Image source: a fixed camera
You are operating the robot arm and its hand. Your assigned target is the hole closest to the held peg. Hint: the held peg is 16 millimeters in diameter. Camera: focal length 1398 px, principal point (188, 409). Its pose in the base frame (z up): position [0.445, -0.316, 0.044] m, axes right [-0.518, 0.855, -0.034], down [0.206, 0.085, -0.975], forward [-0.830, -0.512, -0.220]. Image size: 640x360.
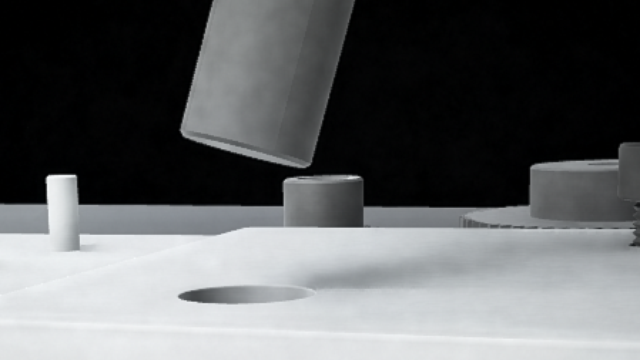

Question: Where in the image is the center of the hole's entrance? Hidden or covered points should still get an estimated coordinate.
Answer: (246, 293)
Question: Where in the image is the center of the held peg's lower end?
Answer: (244, 151)
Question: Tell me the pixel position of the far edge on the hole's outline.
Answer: (246, 284)
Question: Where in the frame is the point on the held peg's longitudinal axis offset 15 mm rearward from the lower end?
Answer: (277, 26)
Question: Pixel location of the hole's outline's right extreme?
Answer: (315, 291)
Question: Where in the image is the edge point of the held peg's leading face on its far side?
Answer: (242, 154)
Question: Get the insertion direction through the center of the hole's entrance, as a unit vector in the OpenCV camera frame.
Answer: [0.03, 0.97, 0.22]
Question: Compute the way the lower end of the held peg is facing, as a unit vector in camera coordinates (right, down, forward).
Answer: [-0.25, 0.96, 0.13]
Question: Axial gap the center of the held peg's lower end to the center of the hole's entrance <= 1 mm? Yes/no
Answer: no
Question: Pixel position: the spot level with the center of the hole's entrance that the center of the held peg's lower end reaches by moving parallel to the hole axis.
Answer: (247, 296)
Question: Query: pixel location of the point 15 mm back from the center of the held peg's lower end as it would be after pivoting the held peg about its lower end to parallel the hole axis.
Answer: (241, 21)
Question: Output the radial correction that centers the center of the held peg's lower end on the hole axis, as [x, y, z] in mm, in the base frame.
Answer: [-2.1, -1.3, 0.0]
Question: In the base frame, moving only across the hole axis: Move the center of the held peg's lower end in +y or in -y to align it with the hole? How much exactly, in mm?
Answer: -y, 1.3 mm
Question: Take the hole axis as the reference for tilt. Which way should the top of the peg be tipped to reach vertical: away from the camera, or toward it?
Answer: toward
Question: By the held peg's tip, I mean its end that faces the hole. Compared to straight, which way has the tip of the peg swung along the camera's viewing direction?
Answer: Toward the camera
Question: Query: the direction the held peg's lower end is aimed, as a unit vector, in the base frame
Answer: [0.22, -0.20, -0.96]
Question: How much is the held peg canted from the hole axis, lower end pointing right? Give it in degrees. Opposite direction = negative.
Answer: -16
